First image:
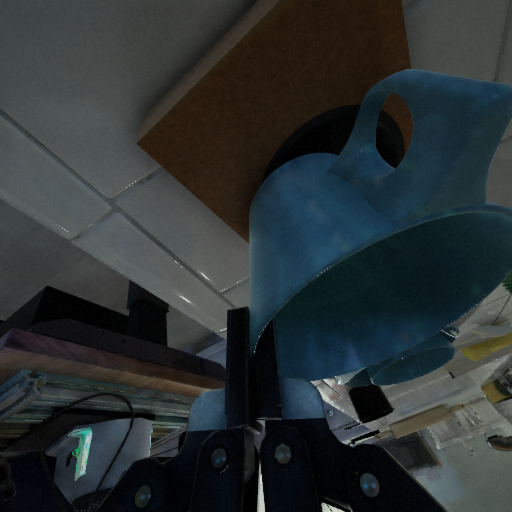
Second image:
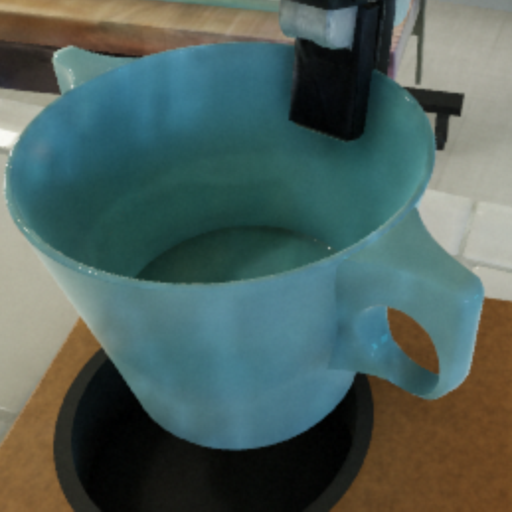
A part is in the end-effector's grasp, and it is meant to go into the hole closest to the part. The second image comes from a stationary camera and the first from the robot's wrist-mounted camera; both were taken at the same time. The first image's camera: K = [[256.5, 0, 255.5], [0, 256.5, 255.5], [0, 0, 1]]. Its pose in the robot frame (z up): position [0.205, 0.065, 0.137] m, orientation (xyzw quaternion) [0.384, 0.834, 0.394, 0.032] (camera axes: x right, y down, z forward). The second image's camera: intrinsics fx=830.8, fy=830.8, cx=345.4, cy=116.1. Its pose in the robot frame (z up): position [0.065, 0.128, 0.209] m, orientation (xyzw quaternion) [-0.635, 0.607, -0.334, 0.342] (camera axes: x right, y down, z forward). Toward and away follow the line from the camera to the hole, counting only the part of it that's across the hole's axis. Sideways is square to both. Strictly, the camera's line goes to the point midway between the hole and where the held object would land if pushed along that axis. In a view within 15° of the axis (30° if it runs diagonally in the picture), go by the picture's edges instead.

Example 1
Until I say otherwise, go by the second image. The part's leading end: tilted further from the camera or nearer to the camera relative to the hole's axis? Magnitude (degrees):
0.2° nearer
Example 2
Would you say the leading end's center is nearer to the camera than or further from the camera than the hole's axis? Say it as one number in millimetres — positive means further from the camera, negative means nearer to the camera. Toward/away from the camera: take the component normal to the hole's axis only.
+15.1
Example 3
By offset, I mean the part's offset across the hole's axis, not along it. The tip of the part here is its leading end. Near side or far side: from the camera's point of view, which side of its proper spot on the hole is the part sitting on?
Far side
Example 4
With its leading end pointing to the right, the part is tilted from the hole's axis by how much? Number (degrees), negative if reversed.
+0.9
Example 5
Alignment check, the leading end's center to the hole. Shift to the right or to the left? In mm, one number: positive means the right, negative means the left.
-9.4
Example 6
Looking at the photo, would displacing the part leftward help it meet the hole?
Yes
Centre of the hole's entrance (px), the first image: (332, 190)
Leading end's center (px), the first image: (303, 207)
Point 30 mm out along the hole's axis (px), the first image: (362, 223)
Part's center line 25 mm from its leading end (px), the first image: (323, 236)
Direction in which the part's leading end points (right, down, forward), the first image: [-0.26, -0.69, 0.68]
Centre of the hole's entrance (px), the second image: (217, 409)
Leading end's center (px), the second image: (247, 356)
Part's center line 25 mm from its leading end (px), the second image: (240, 290)
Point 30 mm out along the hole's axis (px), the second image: (207, 328)
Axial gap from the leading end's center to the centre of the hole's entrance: 1.2 mm
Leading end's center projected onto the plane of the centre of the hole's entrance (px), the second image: (247, 359)
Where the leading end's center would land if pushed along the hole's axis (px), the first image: (302, 206)
